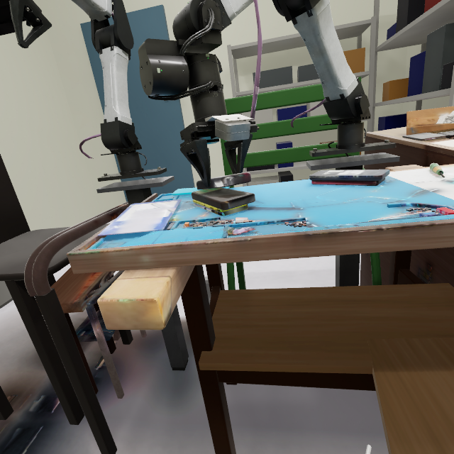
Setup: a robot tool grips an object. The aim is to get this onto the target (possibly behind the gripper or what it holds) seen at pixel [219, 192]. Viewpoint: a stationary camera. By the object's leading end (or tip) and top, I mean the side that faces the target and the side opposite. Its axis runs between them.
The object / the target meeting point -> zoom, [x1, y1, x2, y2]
[150, 120, 290, 260]
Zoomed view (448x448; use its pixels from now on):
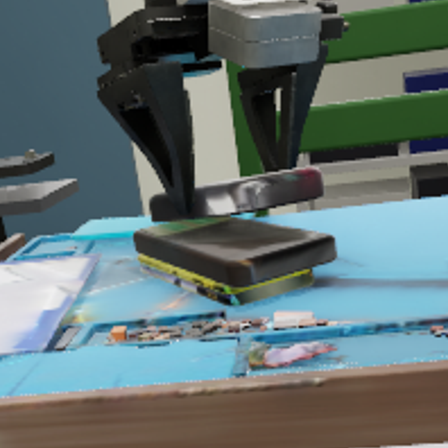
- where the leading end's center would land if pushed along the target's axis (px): (235, 229)
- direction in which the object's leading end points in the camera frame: [0.18, 0.96, 0.19]
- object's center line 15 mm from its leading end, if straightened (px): (229, 184)
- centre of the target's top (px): (223, 232)
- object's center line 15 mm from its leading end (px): (227, 184)
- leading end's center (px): (232, 210)
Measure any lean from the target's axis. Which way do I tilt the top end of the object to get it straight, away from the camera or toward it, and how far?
Toward the camera, 8.1 degrees
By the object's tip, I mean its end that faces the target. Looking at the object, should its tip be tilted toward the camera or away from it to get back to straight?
away
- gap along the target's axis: 0.0107 m
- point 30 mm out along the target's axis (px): (216, 179)
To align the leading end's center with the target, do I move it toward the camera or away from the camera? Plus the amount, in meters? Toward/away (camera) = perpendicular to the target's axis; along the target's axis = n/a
Unclear from this view: somewhere between 0.0230 m toward and 0.0020 m away. A closer look or another angle would help.
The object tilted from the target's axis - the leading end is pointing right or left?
right
